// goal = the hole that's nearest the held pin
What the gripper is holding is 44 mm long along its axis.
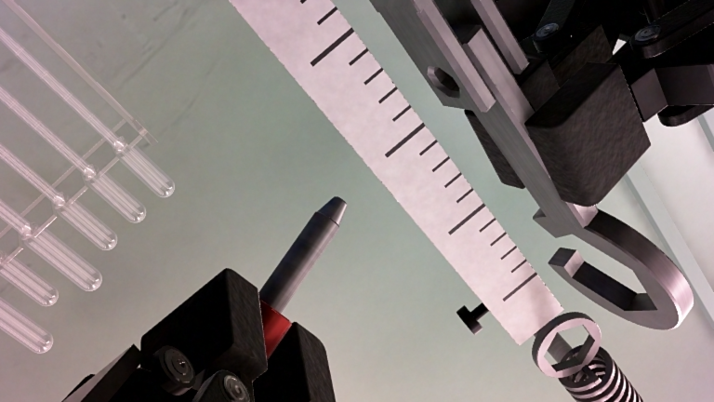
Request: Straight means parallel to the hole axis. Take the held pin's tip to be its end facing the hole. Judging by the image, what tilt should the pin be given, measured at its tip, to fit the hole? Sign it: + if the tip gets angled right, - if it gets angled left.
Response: 7°
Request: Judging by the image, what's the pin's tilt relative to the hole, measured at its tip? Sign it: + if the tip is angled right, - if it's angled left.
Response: -7°
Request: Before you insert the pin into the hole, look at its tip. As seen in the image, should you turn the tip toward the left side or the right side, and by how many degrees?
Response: The right side, 7 degrees
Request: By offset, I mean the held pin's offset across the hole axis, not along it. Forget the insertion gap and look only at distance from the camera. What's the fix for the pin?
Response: Move it toward the camera.
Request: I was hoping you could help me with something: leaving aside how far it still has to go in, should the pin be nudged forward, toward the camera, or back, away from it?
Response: forward
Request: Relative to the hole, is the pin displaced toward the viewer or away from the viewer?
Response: Away from the viewer
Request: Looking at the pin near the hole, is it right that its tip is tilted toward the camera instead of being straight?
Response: Yes
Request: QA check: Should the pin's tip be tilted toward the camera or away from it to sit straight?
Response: The tip should be tilted 2° away from the camera.
